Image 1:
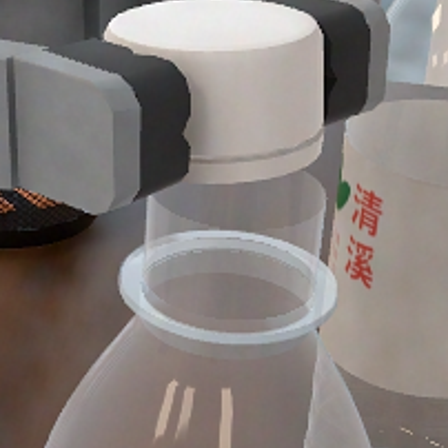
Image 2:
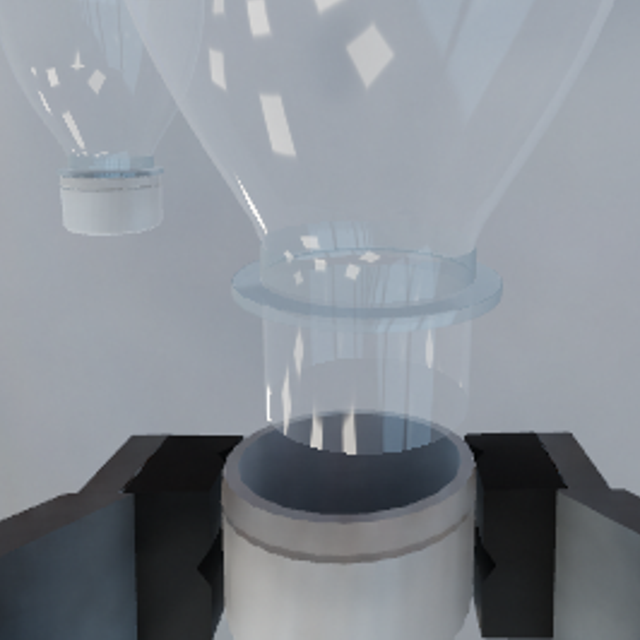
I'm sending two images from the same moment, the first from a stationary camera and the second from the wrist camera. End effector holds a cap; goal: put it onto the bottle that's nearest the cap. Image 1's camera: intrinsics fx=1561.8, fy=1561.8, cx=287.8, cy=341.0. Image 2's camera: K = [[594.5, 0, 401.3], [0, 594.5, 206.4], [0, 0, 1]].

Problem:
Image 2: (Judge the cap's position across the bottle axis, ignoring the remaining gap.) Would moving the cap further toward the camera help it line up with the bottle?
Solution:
No
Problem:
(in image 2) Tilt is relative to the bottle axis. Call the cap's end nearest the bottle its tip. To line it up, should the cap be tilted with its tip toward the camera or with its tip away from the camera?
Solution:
Tilt it 7° with its tip toward the camera.
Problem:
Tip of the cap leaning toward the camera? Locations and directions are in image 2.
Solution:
No
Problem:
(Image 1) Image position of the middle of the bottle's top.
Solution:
(229, 276)
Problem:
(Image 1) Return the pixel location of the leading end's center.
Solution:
(214, 147)
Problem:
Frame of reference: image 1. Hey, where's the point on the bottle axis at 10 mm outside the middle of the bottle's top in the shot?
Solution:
(234, 216)
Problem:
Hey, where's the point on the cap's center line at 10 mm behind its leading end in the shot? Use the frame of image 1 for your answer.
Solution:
(213, 79)
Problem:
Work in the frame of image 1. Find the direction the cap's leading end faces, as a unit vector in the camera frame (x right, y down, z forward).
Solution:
[-0.01, 0.90, 0.43]
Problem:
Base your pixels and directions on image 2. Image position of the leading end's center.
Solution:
(351, 454)
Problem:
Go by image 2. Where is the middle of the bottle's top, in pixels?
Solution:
(369, 289)
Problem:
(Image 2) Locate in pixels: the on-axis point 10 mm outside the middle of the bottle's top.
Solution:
(368, 365)
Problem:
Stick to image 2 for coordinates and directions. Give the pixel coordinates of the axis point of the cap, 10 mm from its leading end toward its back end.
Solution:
(350, 533)
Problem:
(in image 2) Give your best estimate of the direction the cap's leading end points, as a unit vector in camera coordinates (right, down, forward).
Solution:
[0.01, -1.00, -0.03]
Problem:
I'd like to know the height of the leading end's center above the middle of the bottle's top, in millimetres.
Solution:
20.5
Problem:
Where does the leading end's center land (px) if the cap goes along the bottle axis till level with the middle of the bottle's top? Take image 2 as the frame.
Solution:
(352, 297)
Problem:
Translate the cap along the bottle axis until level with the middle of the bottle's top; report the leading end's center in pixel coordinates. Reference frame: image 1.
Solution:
(204, 272)
